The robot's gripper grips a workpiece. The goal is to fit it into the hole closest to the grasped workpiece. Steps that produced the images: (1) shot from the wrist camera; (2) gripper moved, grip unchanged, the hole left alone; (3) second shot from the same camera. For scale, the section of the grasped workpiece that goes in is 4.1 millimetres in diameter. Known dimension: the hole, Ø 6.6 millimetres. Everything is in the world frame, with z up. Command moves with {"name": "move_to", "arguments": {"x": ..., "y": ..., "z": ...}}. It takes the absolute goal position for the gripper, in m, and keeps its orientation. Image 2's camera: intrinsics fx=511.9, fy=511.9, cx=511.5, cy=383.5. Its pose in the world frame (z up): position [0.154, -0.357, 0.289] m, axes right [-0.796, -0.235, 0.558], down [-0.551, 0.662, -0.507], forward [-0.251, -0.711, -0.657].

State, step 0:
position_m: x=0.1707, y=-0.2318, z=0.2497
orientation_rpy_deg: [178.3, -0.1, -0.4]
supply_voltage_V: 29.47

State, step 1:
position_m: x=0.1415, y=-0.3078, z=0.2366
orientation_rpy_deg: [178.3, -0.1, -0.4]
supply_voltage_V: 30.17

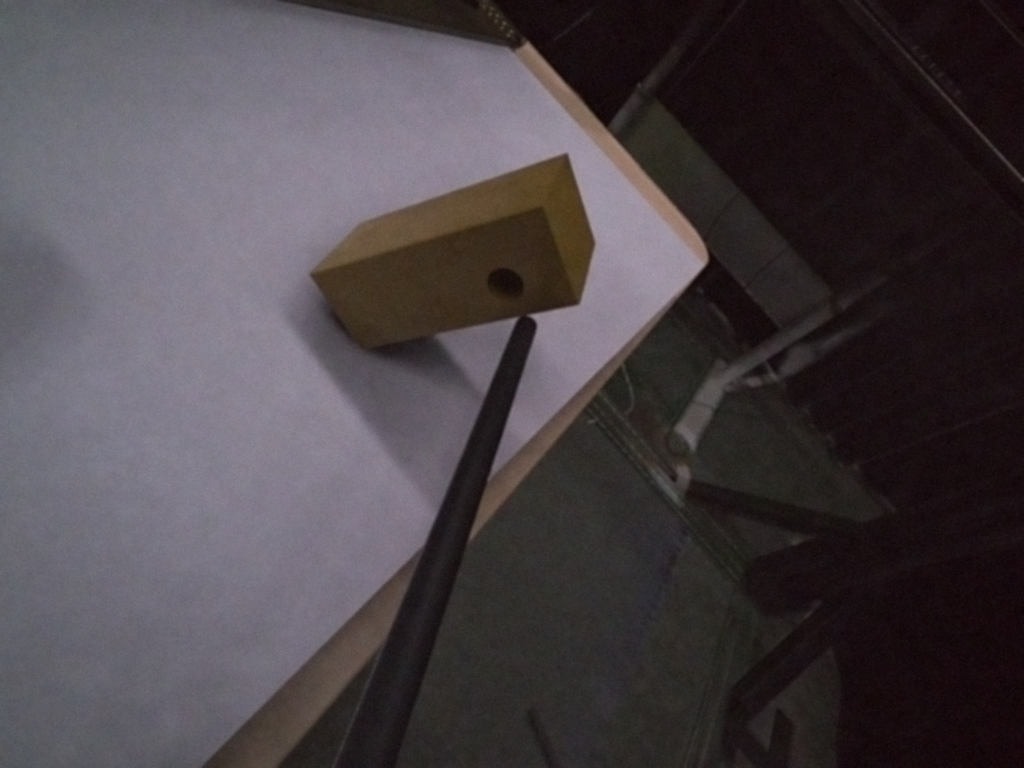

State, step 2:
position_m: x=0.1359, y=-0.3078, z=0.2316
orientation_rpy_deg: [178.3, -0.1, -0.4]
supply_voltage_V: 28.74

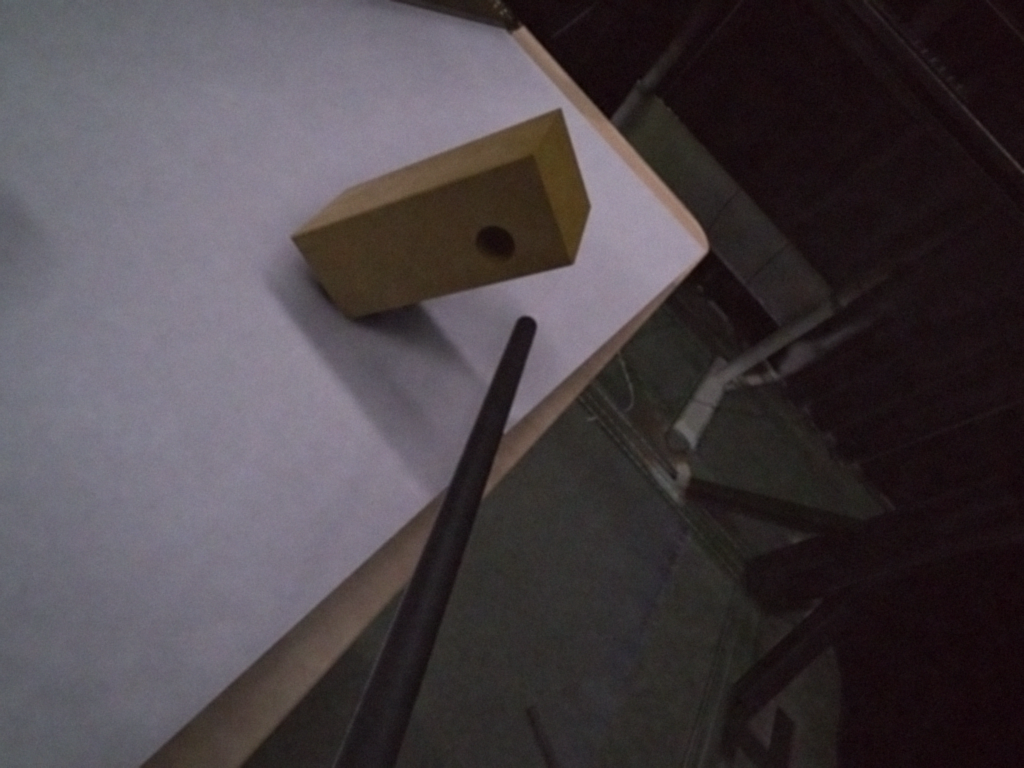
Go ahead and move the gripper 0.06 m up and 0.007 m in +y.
{"name": "move_to", "arguments": {"x": 0.1359, "y": -0.3008, "z": 0.2916}}
